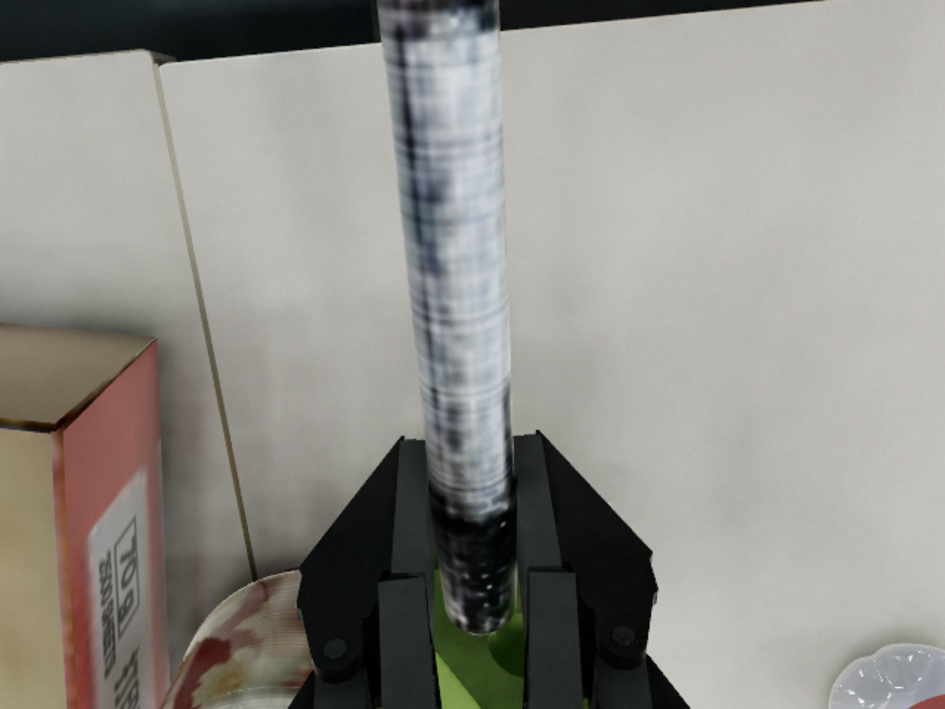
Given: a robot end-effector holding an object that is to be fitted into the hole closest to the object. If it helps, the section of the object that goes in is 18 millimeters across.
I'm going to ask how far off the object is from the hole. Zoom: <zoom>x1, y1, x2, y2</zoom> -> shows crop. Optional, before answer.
<zoom>270, 339, 640, 709</zoom>
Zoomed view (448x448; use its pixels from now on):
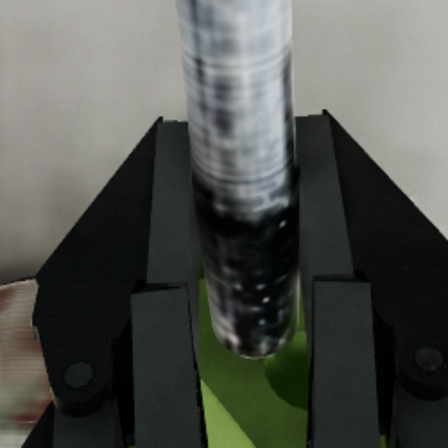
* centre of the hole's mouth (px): (311, 369)
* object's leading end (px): (256, 330)
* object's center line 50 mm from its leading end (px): (242, 132)
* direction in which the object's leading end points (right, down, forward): [0.05, 0.84, 0.55]
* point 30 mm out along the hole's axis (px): (333, 263)
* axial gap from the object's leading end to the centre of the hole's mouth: 9 mm
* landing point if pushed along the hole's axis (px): (251, 361)
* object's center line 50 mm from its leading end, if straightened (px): (287, 130)
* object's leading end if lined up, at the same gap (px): (317, 338)

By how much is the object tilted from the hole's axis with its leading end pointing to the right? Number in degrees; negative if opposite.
8

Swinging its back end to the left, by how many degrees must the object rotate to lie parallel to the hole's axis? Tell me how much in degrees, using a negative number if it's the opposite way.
-8

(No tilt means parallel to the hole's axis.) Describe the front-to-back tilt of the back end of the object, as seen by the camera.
Leaning toward the camera

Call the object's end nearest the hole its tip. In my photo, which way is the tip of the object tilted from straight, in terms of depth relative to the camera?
Away from the camera

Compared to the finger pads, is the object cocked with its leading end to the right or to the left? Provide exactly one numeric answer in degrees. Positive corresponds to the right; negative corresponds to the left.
1

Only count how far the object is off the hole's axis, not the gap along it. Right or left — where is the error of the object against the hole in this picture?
Left

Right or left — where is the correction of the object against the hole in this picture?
Right
